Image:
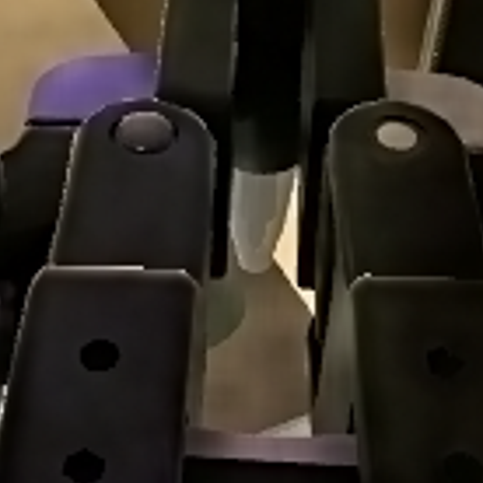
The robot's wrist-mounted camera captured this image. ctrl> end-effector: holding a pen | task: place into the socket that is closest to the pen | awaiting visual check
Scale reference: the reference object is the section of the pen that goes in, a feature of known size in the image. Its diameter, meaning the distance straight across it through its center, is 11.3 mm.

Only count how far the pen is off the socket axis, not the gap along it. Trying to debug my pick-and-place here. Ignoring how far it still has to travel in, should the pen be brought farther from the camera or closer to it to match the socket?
Farther

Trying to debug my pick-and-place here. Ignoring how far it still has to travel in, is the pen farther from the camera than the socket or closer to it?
Closer

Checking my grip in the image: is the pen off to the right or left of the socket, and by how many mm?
Right, 9.2 mm

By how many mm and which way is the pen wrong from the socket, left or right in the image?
9.2 mm right

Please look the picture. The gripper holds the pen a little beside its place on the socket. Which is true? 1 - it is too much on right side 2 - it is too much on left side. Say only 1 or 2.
1

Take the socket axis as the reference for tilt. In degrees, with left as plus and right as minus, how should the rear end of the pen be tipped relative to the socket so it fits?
+4°

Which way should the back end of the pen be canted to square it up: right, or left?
It should be canted left.
